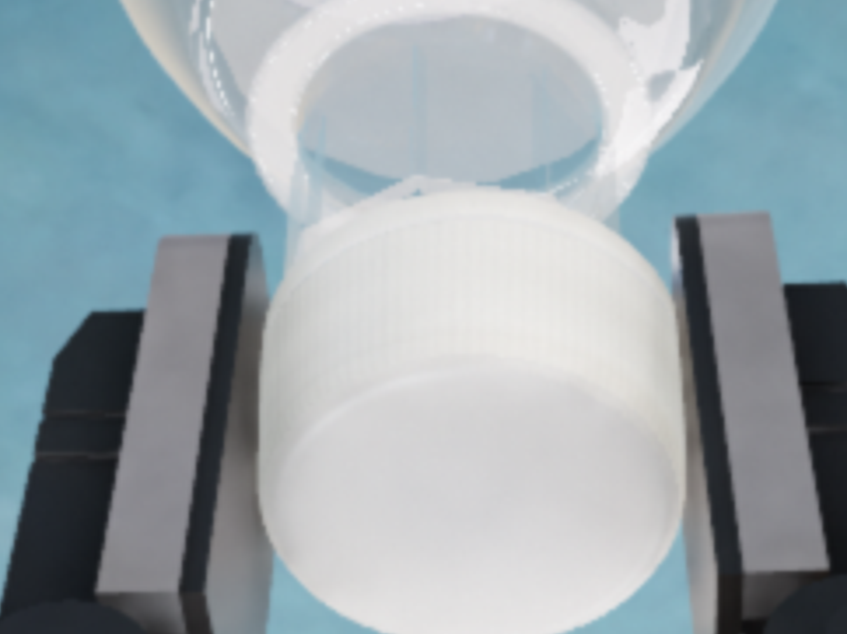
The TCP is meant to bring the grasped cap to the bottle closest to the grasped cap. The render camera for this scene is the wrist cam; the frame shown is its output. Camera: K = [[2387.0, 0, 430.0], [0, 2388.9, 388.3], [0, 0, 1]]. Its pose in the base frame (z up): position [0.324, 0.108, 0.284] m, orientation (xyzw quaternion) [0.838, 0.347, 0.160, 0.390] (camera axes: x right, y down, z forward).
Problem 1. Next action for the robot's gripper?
Tilt the grasped cap's tail end 7° farther from the camera, pivoting on its leading end. Shift the grasped cap 1.5 mm left and 2.6 mm closer to the camera. Then push it straight on.
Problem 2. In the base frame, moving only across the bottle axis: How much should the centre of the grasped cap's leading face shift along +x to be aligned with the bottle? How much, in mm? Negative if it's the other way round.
-2.9
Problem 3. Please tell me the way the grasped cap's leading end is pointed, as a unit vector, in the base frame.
[0.10, -0.08, -0.99]
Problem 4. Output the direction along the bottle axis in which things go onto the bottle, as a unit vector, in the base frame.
[0.00, 0.00, -1.00]
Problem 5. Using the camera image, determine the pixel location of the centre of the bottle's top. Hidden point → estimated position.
[451, 297]
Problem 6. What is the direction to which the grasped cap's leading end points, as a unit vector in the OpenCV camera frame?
[0.02, -0.68, 0.74]
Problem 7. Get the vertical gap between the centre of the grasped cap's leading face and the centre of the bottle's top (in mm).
3.2
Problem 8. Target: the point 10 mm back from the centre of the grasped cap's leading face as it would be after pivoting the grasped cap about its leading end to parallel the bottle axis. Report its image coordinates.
[473, 459]
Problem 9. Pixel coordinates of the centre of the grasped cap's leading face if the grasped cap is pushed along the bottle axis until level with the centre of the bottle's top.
[471, 320]
